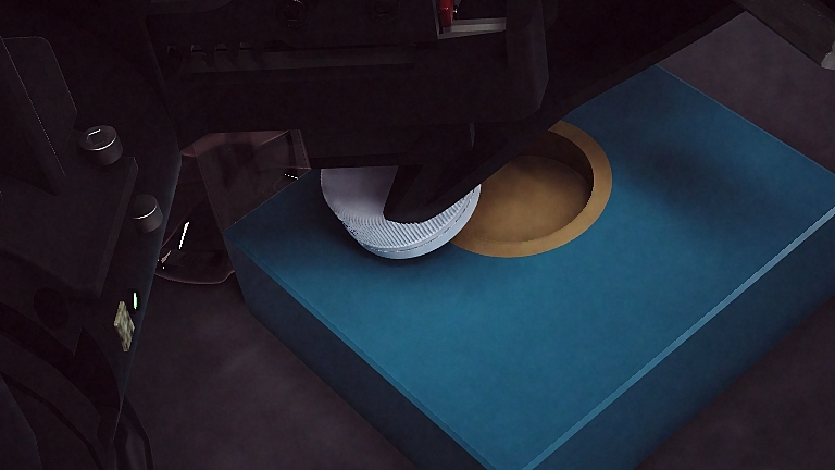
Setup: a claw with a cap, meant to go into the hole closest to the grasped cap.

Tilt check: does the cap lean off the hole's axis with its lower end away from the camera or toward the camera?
away
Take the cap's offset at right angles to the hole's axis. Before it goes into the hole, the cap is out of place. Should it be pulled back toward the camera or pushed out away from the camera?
Pushed out
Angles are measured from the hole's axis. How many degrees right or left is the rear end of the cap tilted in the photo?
15° left.
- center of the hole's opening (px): (515, 183)
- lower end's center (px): (414, 196)
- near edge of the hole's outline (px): (527, 241)
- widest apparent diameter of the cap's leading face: 144 px
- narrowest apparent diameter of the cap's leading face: 110 px
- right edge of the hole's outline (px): (592, 169)
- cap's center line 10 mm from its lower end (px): (395, 171)
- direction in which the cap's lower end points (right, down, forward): [0.38, 0.50, 0.78]
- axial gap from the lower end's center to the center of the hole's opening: 7.8 mm
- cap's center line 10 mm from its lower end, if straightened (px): (407, 163)
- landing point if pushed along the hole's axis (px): (419, 221)
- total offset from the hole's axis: 22.4 mm
